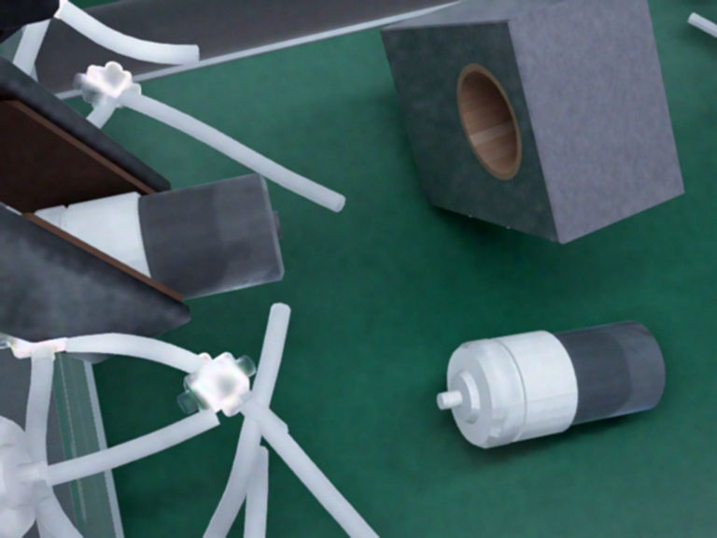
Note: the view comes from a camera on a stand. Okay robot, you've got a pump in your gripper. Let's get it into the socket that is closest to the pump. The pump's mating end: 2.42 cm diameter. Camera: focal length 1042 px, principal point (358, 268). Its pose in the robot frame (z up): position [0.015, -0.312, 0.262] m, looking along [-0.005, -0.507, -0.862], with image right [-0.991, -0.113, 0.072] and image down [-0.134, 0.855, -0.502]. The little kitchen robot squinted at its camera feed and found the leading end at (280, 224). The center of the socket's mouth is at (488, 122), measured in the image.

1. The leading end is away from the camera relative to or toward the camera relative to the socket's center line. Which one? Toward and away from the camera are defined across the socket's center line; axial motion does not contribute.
toward

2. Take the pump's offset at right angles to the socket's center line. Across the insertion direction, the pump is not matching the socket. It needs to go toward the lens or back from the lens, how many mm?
Back from the lens, 10.2 mm.

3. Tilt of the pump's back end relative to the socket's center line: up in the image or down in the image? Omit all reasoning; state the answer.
up

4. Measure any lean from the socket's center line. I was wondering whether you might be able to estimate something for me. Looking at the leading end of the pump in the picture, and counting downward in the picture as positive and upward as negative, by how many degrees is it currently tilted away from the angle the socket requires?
+9°

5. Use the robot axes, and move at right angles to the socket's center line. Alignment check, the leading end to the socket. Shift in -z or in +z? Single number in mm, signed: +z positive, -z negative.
-6.1

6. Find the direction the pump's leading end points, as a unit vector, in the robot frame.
[-0.94, -0.32, 0.11]

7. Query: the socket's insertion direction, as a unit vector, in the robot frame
[-0.84, -0.55, 0.00]

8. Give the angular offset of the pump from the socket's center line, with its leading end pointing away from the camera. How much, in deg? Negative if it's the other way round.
-13

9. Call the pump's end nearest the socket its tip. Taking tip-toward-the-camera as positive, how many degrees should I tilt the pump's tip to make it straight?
-13 degrees
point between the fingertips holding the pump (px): (131, 270)
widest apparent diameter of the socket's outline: 107 px
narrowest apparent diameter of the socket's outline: 47 px
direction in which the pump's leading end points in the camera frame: [0.98, -0.20, 0.07]
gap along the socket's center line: 61.2 mm
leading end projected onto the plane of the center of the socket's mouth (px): (512, 136)
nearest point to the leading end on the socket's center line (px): (262, 206)
